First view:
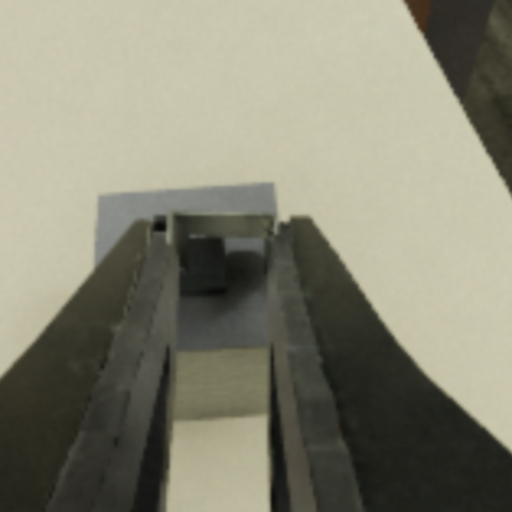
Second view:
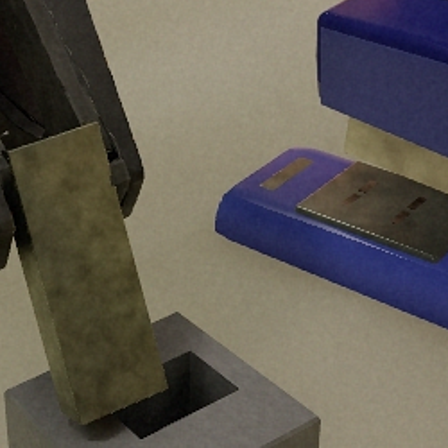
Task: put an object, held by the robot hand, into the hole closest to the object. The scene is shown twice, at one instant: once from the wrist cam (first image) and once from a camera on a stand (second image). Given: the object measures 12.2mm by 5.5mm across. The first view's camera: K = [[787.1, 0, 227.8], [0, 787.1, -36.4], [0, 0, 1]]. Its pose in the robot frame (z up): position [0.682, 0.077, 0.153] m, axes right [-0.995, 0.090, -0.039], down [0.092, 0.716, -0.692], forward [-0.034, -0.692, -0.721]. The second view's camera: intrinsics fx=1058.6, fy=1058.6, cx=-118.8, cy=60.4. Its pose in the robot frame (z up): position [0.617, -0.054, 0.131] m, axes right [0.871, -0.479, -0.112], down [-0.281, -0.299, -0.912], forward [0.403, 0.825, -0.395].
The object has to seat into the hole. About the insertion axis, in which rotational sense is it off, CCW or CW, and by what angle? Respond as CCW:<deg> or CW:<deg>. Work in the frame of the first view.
CW:5.8
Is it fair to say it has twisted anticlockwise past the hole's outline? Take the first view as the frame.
No
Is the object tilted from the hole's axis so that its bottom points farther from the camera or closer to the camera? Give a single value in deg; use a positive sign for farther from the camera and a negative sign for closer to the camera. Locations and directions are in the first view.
20.9
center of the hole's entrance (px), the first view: (173, 268)
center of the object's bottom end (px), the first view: (227, 253)
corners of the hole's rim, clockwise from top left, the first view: (122, 242), (223, 235), (226, 294), (120, 302)
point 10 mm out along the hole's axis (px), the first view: (166, 239)
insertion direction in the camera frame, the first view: [0.04, 0.69, 0.72]
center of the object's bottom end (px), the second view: (114, 400)
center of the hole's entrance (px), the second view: (166, 392)
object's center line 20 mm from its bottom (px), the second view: (73, 245)
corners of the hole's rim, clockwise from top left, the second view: (94, 396), (190, 350), (240, 389), (140, 439)
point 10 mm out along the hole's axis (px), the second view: (166, 328)
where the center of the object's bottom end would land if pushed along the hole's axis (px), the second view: (115, 420)
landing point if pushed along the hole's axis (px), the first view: (227, 262)
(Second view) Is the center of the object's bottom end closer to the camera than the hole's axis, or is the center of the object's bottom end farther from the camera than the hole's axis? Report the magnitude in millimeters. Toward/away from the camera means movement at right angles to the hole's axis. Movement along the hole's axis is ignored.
5.5 mm closer
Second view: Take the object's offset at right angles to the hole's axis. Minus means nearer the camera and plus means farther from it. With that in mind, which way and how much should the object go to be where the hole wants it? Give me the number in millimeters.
+5.5 mm
